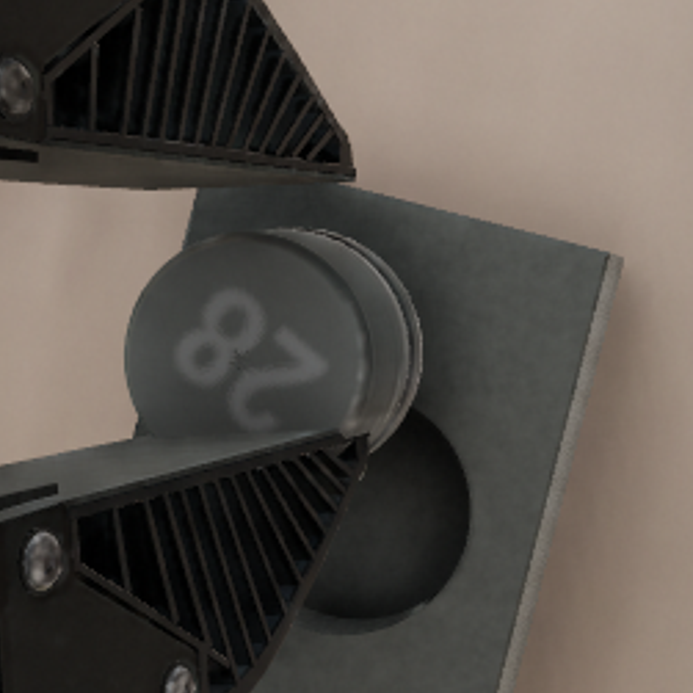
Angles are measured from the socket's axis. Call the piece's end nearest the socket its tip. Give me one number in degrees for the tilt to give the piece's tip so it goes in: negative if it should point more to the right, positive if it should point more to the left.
+9°

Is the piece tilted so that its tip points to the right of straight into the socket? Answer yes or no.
yes

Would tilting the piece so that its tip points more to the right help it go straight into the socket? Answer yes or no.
no

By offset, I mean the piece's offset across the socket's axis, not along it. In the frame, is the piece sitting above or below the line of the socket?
Above

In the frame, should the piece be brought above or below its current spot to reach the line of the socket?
Below

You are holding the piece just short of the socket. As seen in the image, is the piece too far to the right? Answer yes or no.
No

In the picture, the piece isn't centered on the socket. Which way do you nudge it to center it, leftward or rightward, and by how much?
Rightward, 3 mm
